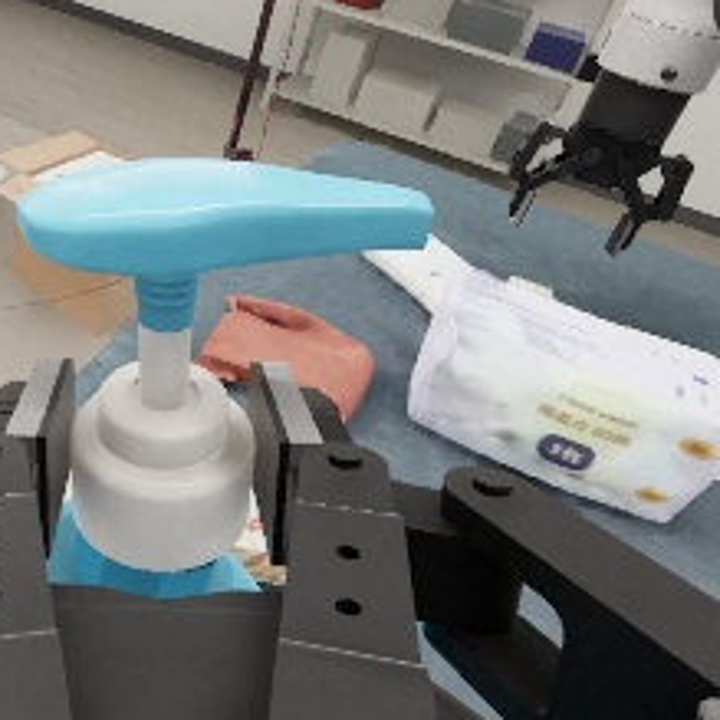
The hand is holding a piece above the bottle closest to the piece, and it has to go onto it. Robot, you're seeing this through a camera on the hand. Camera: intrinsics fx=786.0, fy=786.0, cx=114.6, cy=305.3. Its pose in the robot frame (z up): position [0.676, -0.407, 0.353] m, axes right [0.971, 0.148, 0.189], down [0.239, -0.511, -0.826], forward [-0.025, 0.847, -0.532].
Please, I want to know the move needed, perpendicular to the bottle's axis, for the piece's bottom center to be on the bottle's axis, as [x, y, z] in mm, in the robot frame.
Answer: [0.3, -0.1, 0.0]

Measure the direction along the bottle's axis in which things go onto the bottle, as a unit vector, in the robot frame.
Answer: [0.00, 0.00, -1.00]

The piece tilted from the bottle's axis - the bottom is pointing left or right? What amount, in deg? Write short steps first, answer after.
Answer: Bottom at (160, 500)
50 mm back along its center line: (166, 282)
If it were straight, that would be at (225, 293)
The difference has a component of 59.6 px left
At about 5.98 px/mm, that's 59.6 / 5.98 = 10.0 mm
Its upper end leans asin(10.0 / 50) = 12° that way, so its bottom points right
Answer: right, 12 deg

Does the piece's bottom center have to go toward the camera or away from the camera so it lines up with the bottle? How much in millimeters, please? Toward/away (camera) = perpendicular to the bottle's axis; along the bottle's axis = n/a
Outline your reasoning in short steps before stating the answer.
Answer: Bottom at (160, 500), bottle at (157, 516)
Gap along the axis ≈ 4.3 mm
Pushed straight on, it lands at (155, 515)
Its miss has a component of 0.3 px away from the camera
Scale that way ≈ 3.62 px/mm
Offset = 0.3 / 3.62 = 0.1 mm
Answer: toward, 0.1 mm

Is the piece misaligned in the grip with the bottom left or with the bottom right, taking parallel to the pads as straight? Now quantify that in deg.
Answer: 0 deg

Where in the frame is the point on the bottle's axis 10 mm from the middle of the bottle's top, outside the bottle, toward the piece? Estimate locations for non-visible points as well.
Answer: (168, 481)

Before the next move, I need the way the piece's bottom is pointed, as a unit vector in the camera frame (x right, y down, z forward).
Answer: [0.01, 0.86, 0.51]
